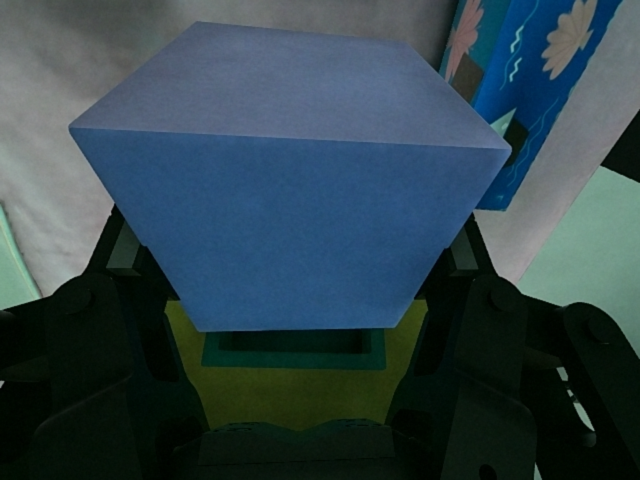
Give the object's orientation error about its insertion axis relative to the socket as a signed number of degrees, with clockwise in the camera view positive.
-3°
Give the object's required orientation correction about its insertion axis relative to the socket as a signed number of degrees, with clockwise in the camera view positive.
3°
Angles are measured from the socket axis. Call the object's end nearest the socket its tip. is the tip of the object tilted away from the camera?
no
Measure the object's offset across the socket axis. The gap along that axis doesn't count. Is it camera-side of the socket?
No.
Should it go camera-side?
Yes.
